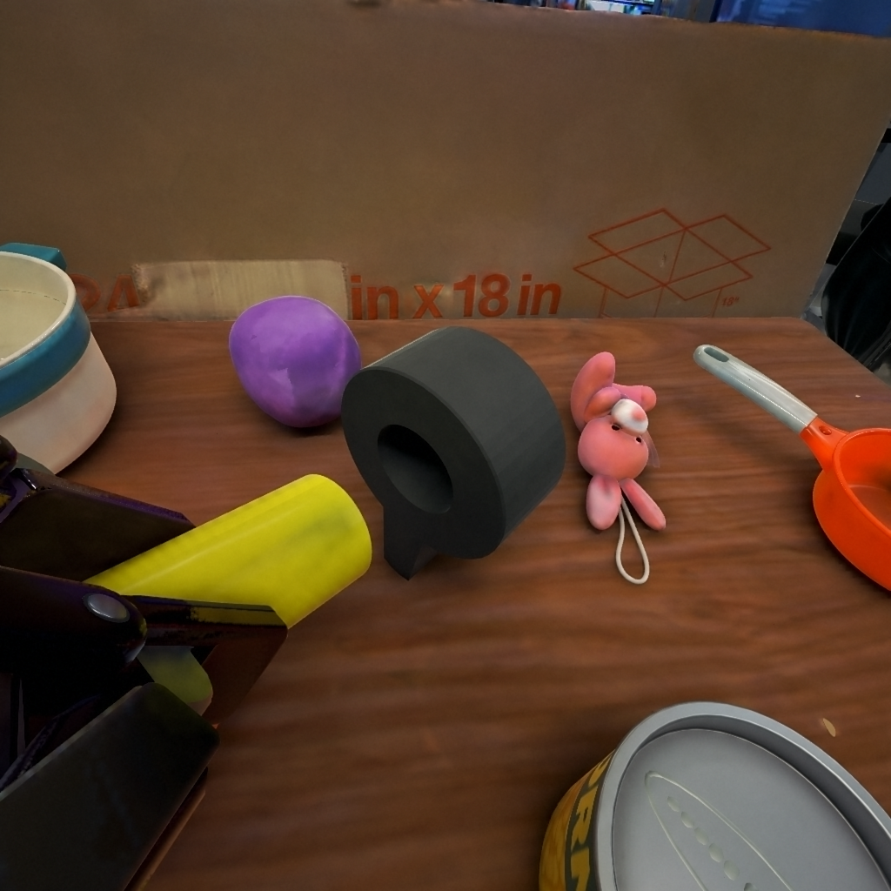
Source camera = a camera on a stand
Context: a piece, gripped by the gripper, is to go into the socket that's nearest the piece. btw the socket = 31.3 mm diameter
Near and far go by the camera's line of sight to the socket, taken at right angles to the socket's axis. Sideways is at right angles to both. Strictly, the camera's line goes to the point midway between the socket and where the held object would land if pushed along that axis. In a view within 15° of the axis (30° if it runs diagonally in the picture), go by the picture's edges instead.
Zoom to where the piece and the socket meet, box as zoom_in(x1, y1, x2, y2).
zoom_in(180, 340, 540, 700)
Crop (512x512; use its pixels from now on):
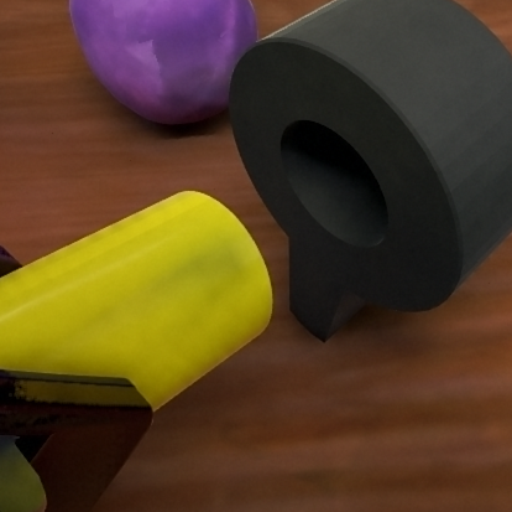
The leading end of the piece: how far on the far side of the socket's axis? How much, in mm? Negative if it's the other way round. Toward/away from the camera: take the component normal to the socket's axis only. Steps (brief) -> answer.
Leading end at (216, 265), socket at (331, 185)
Gap along the axis ≈ 30.5 mm
Pushed straight in, it lands at (330, 178)
Its miss has a component of 3.6 px to the near side
Scale that way ≈ 2.42 px/mm
Offset = 3.6 / 2.42 = 1.5 mm
Answer: -1.5
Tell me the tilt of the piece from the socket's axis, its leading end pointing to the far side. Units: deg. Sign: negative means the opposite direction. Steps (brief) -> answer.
If it were straight, the piece would be seen about 71° from end-on
It's seen about 60° from end-on
Its tail end leans 71 - 60 = 11° to the near side, so its leading end points to the far side
Answer: 11
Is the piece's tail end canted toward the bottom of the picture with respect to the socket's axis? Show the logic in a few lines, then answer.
Leading end at (216, 265)
30 mm back along its center line: (63, 355)
If it were straight, that would be at (67, 377)
The difference has a component of 19.1 px toward the top of the picture
At about 6.44 px/mm, that's 19.1 / 6.44 = 3.0 mm
Its tail end leans asin(3.0 / 30) = 6° that way, so its leading end points toward the bottom of the picture
Answer: no
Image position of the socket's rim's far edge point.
(304, 206)
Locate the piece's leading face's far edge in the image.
(183, 288)
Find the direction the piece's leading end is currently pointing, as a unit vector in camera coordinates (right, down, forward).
[0.61, -0.34, 0.72]
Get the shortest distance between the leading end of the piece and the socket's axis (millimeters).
2.0
